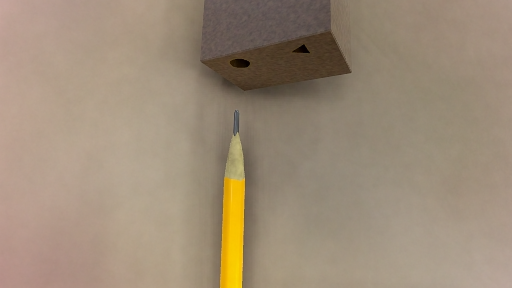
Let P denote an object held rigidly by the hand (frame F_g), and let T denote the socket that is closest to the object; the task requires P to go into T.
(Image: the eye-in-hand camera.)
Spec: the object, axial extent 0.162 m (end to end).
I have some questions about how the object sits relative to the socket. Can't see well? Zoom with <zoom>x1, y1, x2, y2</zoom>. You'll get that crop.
<zoom>150, 0, 320, 170</zoom>
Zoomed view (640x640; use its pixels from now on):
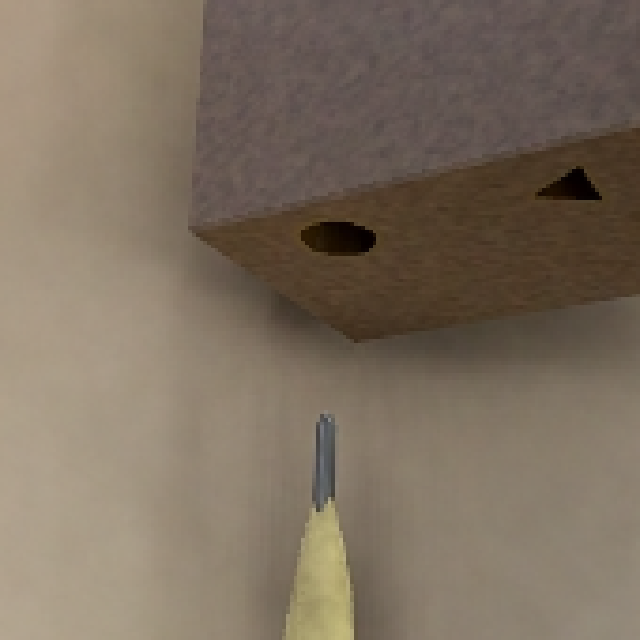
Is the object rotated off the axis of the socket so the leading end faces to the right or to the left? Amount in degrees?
1 deg left
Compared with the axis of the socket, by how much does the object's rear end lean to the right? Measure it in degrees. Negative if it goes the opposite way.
1
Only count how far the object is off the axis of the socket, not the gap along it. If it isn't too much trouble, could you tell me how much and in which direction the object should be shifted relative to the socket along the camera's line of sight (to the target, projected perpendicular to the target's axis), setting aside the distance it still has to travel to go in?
7.7 mm toward the camera
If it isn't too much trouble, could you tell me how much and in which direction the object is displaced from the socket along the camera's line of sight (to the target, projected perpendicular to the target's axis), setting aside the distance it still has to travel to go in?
7.7 mm away from the camera
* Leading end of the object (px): (327, 414)
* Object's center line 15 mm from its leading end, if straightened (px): (320, 561)
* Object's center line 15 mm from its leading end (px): (322, 561)
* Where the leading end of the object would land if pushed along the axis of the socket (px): (333, 272)
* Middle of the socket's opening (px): (338, 239)
